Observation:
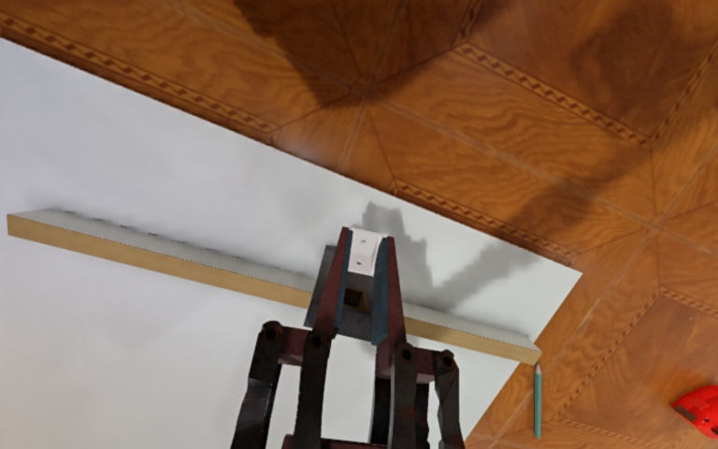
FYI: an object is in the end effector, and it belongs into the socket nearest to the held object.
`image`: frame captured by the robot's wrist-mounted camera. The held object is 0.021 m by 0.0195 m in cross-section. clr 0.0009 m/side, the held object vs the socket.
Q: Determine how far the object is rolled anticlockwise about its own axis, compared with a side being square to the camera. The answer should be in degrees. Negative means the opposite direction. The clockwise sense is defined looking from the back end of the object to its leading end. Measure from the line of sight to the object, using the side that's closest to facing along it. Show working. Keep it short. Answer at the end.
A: Across its leading end, its midline runs from (344, 259) to (372, 264)
Square to the camera, that would run from (344, 256) to (372, 267)
So it's rolled about 12° anticlockwise
Final answer: 12
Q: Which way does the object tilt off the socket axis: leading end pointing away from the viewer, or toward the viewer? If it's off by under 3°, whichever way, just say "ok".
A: away
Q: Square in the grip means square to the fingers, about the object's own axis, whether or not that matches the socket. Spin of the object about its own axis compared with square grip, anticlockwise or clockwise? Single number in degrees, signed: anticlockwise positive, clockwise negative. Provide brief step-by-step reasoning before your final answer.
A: Across its leading end, its midline runs from (344, 259) to (372, 264)
Square in the fingers, that would run from (344, 259) to (372, 264)
So it's rolled about 0°
Final answer: 0
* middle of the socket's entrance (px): (349, 296)
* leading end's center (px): (358, 262)
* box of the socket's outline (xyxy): [333, 285, 364, 309]
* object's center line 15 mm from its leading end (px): (363, 247)
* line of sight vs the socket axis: 59°
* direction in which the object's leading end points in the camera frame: [-0.23, 0.74, 0.64]
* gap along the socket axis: 28.4 mm
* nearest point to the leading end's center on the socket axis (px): (361, 262)
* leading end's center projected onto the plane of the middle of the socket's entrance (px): (346, 295)
